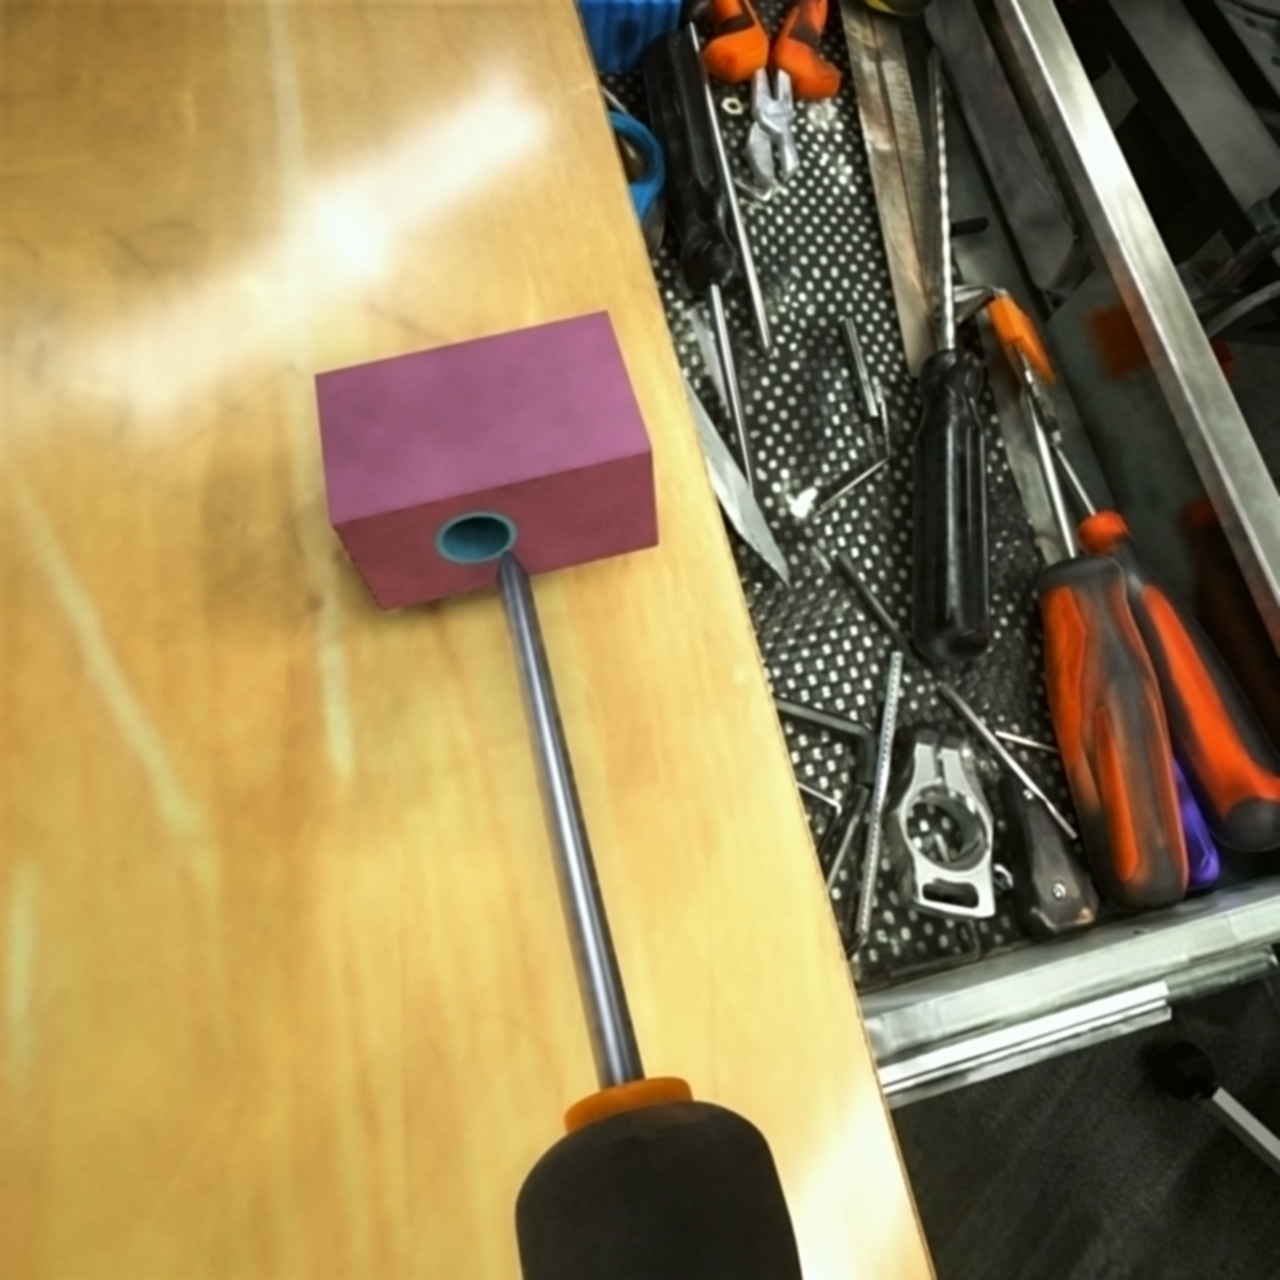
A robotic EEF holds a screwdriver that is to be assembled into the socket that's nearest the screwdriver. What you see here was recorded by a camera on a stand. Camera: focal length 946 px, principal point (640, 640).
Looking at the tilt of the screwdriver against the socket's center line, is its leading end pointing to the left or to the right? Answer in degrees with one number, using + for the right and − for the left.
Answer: 0

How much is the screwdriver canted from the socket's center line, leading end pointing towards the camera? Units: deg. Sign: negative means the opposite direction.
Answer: -7

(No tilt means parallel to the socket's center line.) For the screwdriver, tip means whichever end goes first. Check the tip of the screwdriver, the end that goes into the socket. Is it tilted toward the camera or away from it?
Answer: Away from it

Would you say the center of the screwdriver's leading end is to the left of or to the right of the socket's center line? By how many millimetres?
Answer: Right, 3.7 mm

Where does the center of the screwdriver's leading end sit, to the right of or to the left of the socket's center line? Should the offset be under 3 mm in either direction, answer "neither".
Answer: Right

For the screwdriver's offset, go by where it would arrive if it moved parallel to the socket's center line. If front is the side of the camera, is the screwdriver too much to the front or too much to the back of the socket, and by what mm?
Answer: Too much to the front, 3.6 mm.

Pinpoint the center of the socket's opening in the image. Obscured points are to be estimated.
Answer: (476, 538)

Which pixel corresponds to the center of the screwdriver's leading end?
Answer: (507, 554)

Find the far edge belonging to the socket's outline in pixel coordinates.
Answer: (481, 558)

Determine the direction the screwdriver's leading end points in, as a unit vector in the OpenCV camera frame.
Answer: [-0.24, -0.78, 0.58]

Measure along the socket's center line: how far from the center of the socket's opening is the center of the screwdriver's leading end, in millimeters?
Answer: 6.2 mm

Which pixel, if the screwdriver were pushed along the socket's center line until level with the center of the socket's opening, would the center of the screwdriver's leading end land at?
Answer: (499, 518)

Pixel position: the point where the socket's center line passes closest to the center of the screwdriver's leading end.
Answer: (483, 574)
